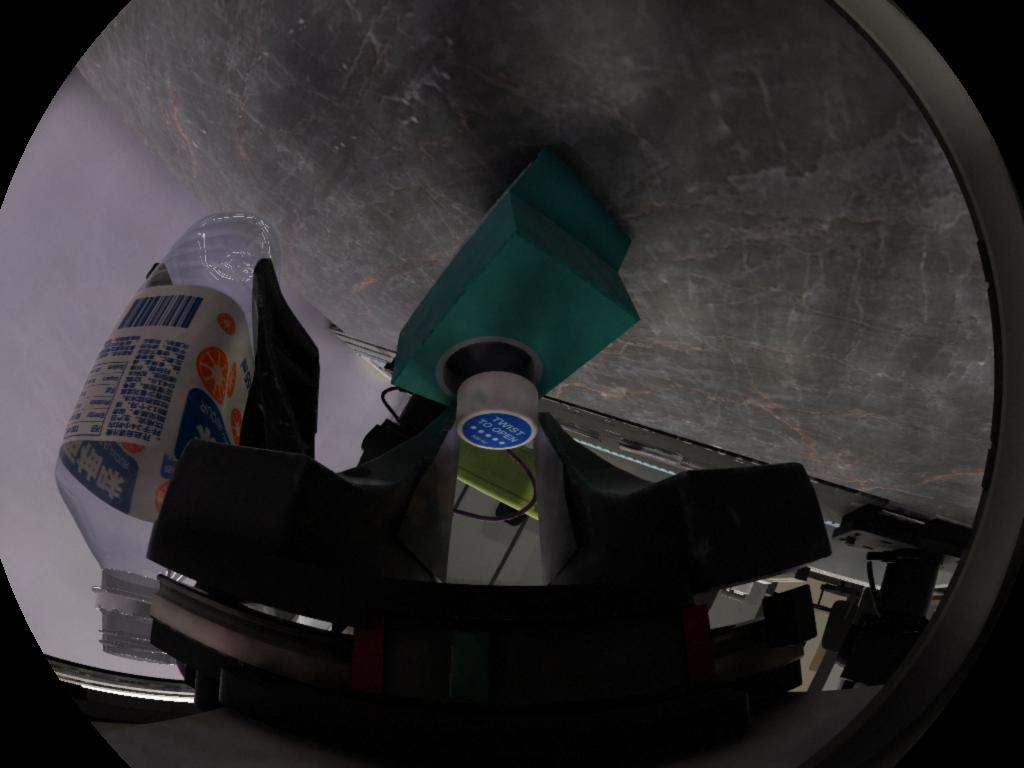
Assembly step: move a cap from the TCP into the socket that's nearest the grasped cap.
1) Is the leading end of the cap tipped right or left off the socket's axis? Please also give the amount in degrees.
Right, 4°
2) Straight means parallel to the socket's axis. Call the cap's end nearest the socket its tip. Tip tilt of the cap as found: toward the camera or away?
As found, the tip is tilted 2° toward the camera.
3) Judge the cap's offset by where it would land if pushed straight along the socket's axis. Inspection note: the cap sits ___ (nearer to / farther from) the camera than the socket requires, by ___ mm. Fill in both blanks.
Farther from, 10.9 mm
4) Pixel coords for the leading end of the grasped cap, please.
[497, 396]
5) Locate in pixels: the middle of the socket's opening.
[489, 375]
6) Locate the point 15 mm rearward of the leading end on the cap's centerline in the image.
[496, 430]
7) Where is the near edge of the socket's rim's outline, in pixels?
[486, 341]
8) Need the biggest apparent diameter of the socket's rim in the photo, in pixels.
93 px
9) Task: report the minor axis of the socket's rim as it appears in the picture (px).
61 px
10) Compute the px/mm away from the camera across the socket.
1.8
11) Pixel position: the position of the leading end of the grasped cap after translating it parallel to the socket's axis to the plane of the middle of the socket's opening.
[497, 393]
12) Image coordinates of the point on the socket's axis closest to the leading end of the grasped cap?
[489, 378]
